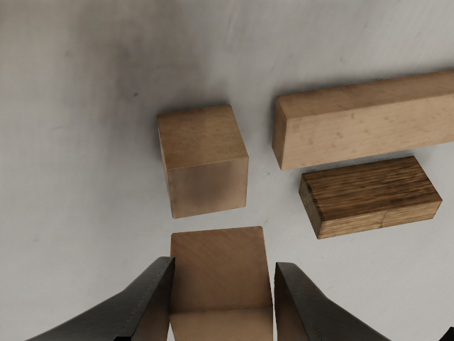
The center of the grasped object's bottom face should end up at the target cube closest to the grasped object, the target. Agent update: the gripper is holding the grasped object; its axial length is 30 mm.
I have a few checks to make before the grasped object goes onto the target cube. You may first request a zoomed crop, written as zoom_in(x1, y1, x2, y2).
zoom_in(40, 61, 320, 341)
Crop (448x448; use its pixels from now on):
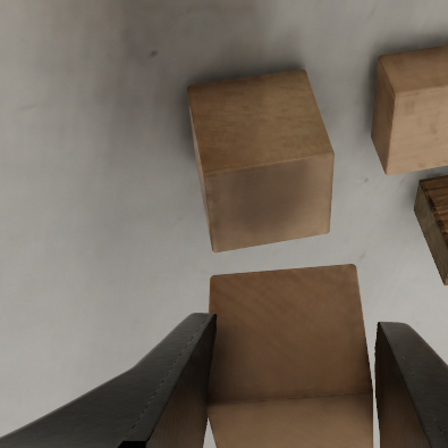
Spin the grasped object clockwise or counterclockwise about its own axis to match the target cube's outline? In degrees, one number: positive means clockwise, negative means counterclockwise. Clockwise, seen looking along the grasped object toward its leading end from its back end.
4
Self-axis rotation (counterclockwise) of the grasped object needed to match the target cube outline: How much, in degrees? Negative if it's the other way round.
-4
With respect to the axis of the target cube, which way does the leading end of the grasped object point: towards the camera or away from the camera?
away
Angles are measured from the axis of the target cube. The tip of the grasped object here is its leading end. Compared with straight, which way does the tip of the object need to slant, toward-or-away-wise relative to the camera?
Toward the camera
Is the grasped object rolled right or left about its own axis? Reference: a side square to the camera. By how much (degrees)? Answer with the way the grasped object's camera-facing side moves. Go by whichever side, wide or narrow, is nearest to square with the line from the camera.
left, 3 degrees
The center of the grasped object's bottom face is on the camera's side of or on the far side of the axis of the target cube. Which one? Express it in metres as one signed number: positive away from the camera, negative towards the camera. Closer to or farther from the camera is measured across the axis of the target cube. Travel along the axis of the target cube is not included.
0.001
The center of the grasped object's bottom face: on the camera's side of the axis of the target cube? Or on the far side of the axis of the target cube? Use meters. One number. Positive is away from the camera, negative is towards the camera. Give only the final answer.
0.001
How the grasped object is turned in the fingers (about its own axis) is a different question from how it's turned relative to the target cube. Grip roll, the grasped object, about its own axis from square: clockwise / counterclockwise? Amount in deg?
counterclockwise, 5 degrees
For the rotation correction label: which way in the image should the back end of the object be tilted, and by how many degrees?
Right, 9°
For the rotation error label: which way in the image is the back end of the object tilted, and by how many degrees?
Left, 9°
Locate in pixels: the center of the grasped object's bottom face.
[288, 312]
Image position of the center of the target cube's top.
[271, 207]
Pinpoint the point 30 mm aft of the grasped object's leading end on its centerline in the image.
[294, 441]
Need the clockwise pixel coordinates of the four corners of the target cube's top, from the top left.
[202, 174], [336, 153], [331, 235], [212, 255]
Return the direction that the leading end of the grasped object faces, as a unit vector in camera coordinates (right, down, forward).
[-0.05, -0.67, 0.74]
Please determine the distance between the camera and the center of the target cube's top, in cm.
18.9 cm
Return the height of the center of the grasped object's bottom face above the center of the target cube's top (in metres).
0.028 m
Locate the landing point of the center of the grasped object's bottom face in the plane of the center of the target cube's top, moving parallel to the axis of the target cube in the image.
[263, 213]
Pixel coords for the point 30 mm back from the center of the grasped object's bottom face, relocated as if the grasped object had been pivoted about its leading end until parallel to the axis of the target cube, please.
[321, 446]
